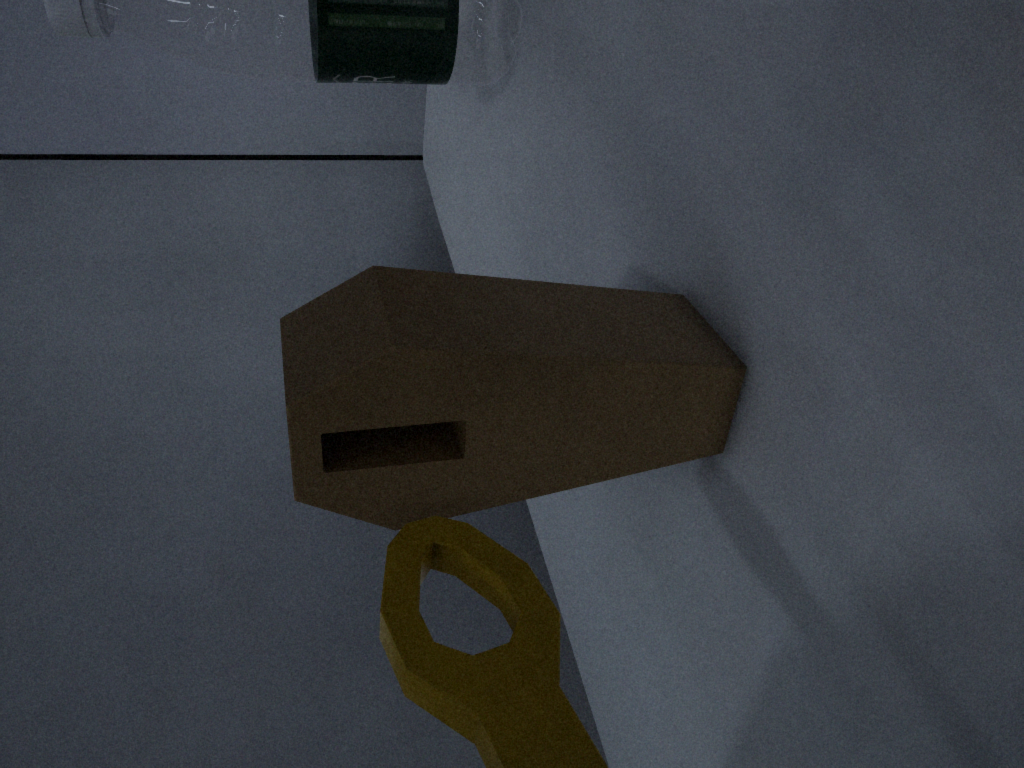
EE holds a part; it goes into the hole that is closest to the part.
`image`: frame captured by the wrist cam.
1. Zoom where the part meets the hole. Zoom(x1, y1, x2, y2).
zoom(140, 238, 670, 768)
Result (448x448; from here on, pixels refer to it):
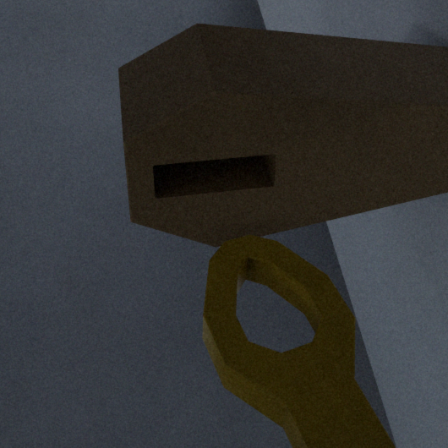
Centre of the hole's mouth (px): x=215, y=176
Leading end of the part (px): x=236, y=249
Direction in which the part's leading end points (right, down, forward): [-0.45, -0.57, 0.69]
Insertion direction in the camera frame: [-0.25, -0.56, 0.79]
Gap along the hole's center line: 25.0 mm
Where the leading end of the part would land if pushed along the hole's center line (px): x=219, y=180
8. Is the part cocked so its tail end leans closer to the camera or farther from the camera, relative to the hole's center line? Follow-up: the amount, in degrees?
5° farther
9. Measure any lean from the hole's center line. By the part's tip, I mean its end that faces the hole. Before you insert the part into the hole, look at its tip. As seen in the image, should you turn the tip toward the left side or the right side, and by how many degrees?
The right side, 12 degrees
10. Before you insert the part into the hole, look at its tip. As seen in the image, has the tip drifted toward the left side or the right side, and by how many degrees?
The left side, 12 degrees
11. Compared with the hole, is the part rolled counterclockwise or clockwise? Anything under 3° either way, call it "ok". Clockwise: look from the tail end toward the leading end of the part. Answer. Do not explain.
ok
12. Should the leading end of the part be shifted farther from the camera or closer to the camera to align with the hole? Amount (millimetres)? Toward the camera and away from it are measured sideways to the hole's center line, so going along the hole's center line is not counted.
1.7 mm closer
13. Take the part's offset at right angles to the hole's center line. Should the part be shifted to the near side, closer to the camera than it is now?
Yes
